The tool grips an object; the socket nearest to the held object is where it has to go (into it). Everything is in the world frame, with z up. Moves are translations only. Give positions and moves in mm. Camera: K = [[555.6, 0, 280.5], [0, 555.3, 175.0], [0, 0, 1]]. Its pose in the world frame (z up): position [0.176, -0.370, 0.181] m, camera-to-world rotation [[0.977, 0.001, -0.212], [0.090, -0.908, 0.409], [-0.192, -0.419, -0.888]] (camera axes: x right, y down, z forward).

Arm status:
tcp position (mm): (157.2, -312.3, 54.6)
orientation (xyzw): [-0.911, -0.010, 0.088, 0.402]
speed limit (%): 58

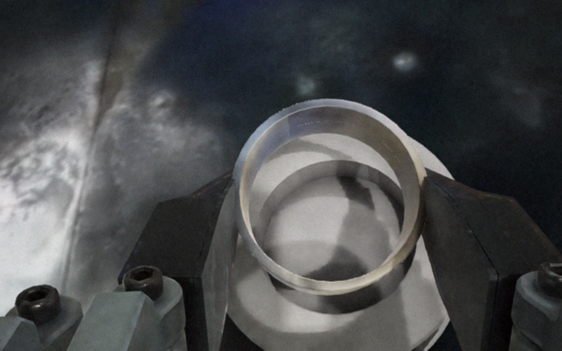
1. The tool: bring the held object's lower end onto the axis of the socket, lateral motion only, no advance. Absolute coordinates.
(157.3, -312.7, 54.6)
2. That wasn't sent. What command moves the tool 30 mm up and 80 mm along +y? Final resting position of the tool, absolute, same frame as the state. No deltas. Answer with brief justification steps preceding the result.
Now at (157.2, -312.3, 54.6)
Move by (0.0, 80.0, 30.0)
x: 157.2 + 0.0 = 157.2
y: -312.3 + 80.0 = -232.3
z: 54.6 + 30.0 = 84.6
Final answer: (157.2, -232.3, 84.6)
